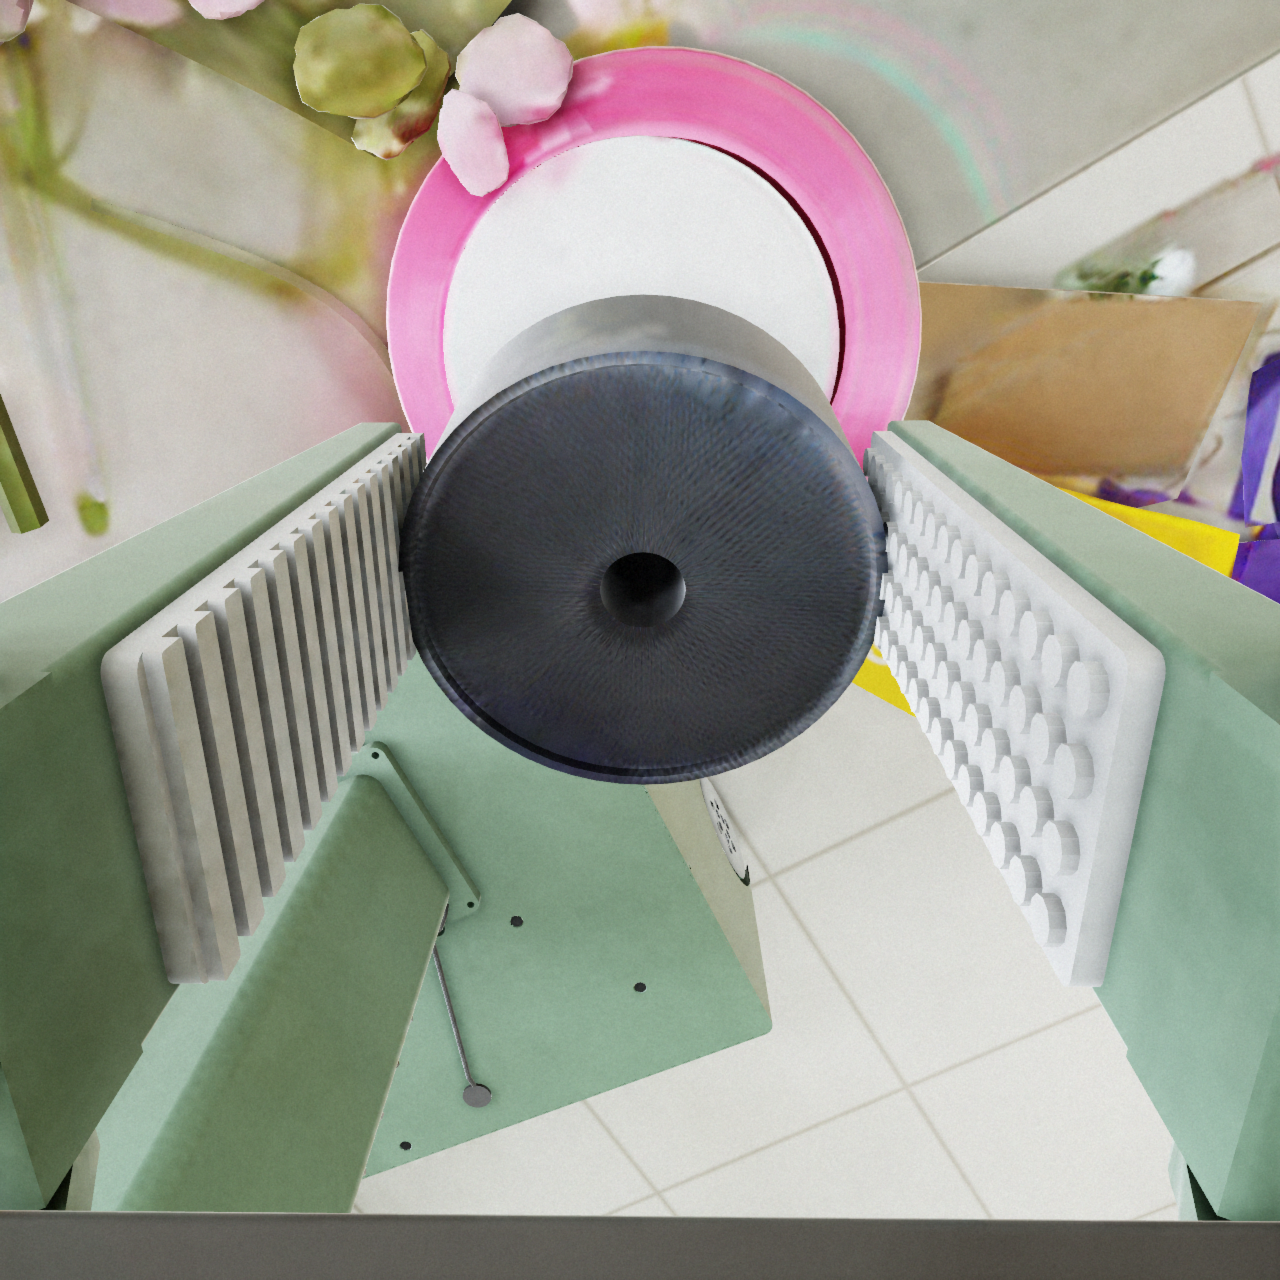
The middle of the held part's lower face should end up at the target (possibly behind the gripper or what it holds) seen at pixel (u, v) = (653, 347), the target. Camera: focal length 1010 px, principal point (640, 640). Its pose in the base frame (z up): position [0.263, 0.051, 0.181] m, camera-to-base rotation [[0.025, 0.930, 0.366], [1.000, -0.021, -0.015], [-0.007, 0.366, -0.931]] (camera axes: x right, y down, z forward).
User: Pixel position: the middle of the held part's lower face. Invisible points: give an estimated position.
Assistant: (643, 506)
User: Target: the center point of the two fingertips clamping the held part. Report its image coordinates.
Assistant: (644, 521)
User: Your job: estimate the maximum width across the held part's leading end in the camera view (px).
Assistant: 412
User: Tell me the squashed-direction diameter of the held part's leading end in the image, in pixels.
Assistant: 380
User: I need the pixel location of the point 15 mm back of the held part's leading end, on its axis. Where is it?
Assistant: (643, 560)
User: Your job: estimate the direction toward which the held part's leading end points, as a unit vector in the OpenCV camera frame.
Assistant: [0.01, -0.52, 0.86]
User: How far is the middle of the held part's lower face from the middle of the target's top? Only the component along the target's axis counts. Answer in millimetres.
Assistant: Unclear from nearly end-on: probably 20 to 37 mm. A look from the side would help.
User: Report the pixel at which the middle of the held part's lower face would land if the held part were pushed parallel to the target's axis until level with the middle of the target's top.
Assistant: (644, 454)
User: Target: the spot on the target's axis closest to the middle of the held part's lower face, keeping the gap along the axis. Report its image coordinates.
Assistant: (655, 374)
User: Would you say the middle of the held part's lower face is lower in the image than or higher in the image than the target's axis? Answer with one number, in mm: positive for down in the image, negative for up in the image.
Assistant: 15.9
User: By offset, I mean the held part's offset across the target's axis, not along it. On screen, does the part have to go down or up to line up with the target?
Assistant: Up
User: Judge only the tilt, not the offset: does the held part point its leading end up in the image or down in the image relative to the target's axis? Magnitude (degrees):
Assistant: 10° up
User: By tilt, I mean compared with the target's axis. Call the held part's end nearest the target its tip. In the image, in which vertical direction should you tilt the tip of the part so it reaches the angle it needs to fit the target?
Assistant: Down
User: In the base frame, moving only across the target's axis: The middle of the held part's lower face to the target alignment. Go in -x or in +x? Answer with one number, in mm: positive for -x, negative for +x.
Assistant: 15.9
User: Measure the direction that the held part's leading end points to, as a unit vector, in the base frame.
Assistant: [-0.17, 0.00, -0.99]
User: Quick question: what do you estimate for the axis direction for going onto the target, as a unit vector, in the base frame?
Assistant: [0.00, 0.00, -1.00]
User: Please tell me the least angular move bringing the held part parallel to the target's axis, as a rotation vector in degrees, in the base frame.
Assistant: [0, -10, 0]
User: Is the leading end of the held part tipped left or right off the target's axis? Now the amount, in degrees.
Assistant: 0°
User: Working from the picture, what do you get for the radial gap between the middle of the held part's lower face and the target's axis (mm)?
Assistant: 16.0
